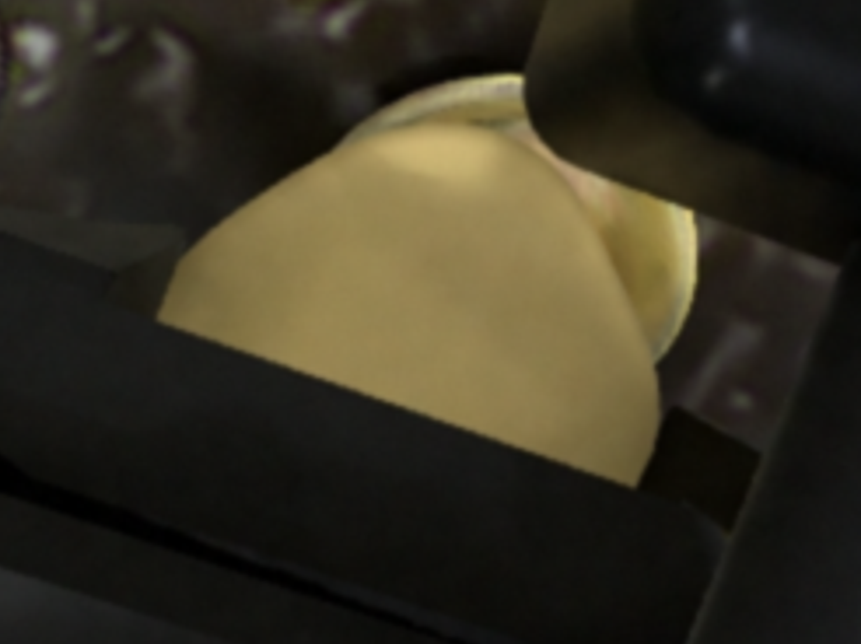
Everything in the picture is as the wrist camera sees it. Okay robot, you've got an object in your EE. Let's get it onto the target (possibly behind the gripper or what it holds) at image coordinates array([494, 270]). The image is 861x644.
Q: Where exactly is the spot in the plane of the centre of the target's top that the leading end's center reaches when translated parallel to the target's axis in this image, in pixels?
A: (413, 346)
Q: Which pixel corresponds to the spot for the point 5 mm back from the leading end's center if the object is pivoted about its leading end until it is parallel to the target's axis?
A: (412, 385)
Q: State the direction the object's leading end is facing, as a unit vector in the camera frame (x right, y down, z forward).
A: [0.01, -0.29, 0.96]
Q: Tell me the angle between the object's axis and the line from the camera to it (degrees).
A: 28.8
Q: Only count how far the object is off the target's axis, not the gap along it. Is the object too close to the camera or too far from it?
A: Too far
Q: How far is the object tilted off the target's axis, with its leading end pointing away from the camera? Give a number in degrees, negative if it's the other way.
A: +3.2
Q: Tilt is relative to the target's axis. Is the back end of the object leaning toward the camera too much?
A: Yes
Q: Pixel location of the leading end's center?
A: (413, 365)
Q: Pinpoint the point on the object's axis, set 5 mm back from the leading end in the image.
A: (412, 384)
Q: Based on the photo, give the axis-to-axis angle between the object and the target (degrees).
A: 3.2
